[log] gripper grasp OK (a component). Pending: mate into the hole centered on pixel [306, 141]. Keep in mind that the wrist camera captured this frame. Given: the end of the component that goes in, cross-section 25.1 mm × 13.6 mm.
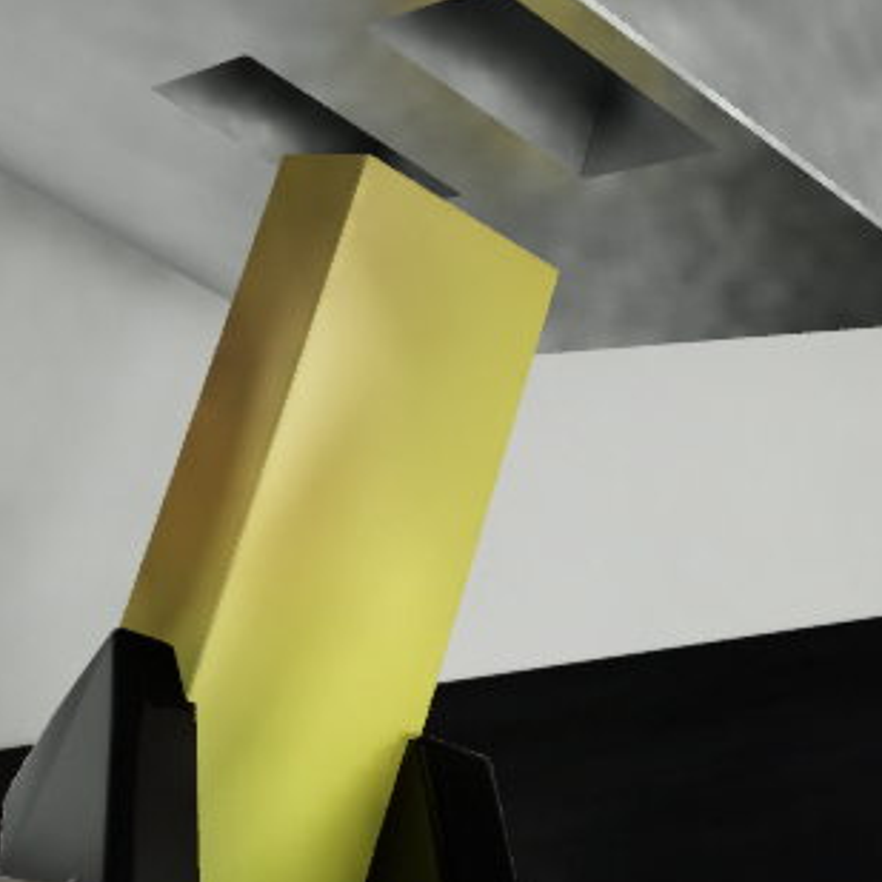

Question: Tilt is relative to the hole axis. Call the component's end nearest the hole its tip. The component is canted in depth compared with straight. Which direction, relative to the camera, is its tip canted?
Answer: Toward the camera

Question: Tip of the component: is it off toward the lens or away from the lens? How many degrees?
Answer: Toward the lens, 5.3°

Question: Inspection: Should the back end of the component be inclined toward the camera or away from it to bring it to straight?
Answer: The back end should be inclined 5.3° toward the camera.

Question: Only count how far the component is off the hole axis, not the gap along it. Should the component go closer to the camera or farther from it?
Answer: Farther

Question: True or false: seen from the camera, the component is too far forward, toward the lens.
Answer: True

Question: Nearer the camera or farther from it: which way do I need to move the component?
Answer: Farther from it.

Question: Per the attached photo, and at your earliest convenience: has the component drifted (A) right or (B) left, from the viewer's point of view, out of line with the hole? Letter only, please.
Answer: A
